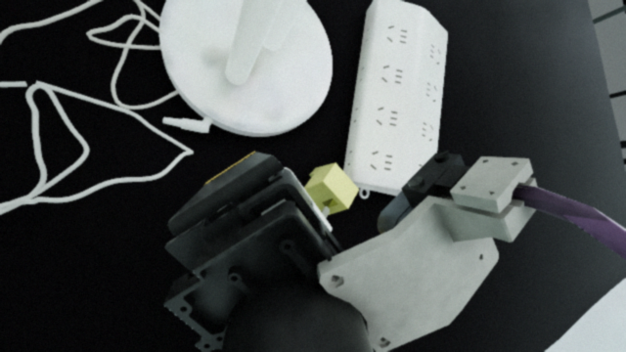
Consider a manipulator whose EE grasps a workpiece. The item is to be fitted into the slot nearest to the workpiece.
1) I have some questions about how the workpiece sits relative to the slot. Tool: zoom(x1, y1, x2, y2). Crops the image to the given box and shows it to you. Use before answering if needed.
zoom(290, 150, 390, 250)
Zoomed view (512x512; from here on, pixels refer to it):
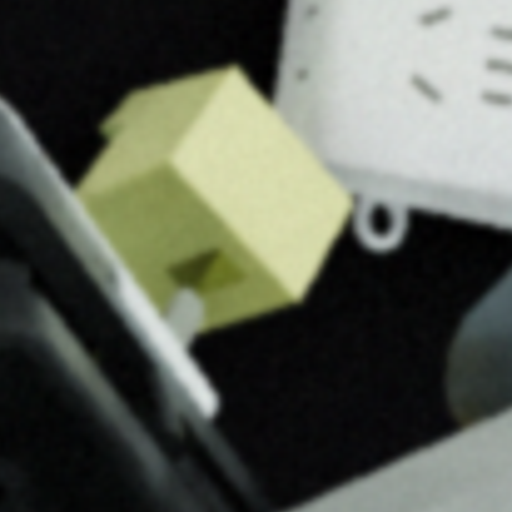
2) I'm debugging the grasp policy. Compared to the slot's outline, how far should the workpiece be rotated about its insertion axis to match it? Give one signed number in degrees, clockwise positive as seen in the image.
-12°
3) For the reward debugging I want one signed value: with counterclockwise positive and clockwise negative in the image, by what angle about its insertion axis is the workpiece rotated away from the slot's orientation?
-12°
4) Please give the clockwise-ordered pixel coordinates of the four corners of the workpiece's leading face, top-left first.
[121, 294], [187, 282], [207, 310], [141, 321]
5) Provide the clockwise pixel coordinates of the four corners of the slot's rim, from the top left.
[162, 269], [219, 247], [248, 278], [190, 298]
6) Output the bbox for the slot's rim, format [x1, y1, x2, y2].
[162, 247, 248, 298]
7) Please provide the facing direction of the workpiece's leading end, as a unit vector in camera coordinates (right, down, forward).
[0.41, -0.61, 0.68]
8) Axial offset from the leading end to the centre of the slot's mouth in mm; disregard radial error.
9 mm
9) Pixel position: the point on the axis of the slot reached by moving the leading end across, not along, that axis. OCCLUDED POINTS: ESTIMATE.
[180, 312]
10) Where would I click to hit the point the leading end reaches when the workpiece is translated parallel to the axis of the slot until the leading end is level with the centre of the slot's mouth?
[188, 263]
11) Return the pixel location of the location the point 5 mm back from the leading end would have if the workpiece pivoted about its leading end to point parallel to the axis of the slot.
[150, 324]
